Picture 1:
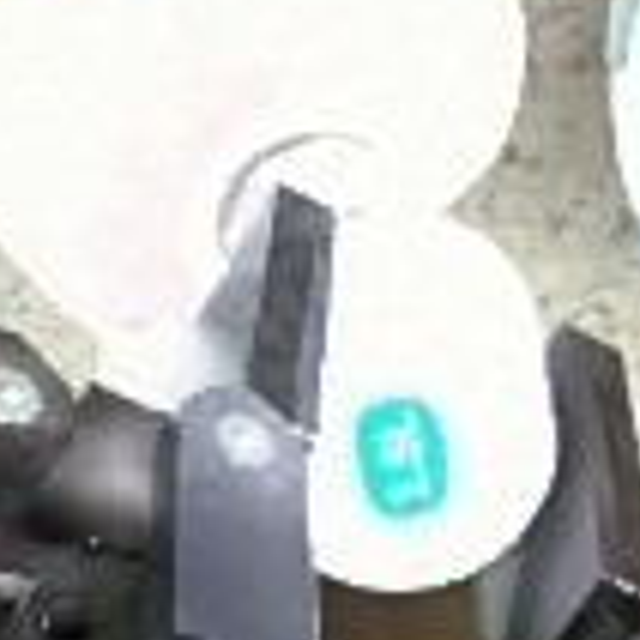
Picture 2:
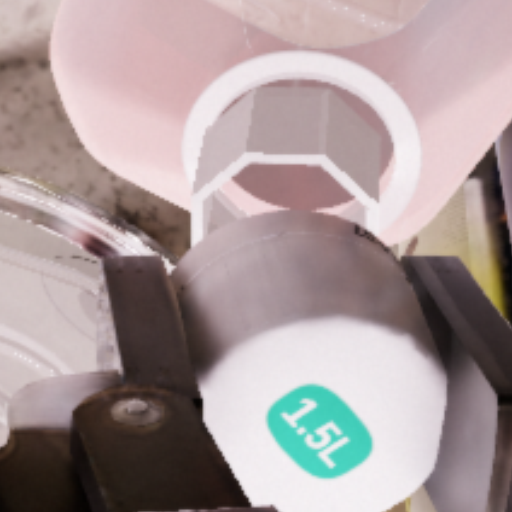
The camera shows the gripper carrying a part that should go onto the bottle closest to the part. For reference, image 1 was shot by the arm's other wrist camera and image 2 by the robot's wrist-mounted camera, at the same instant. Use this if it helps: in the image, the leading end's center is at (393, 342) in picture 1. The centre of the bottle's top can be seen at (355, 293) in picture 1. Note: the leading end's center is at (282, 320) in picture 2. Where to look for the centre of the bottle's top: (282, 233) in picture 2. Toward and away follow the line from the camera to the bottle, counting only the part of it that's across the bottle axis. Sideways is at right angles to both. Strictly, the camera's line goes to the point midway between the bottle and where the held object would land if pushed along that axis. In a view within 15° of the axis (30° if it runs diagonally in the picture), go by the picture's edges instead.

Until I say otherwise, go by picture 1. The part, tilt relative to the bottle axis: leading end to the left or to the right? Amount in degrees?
12 deg right
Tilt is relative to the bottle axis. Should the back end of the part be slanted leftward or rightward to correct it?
It should be slanted rightward.
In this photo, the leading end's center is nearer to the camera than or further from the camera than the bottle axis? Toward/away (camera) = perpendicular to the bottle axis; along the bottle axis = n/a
nearer
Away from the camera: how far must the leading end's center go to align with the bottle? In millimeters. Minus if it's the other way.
2.4
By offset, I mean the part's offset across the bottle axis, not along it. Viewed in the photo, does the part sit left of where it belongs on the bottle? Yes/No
No
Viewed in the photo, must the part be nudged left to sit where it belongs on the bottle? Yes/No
Yes
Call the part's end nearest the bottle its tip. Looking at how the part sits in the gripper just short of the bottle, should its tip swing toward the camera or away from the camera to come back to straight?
Its tip should swing 8° toward the camera.
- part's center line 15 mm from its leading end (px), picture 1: (398, 421)
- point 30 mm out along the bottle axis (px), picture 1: (429, 443)
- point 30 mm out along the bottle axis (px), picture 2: (267, 379)
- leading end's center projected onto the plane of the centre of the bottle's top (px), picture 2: (289, 249)
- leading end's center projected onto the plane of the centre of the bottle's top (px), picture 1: (357, 273)
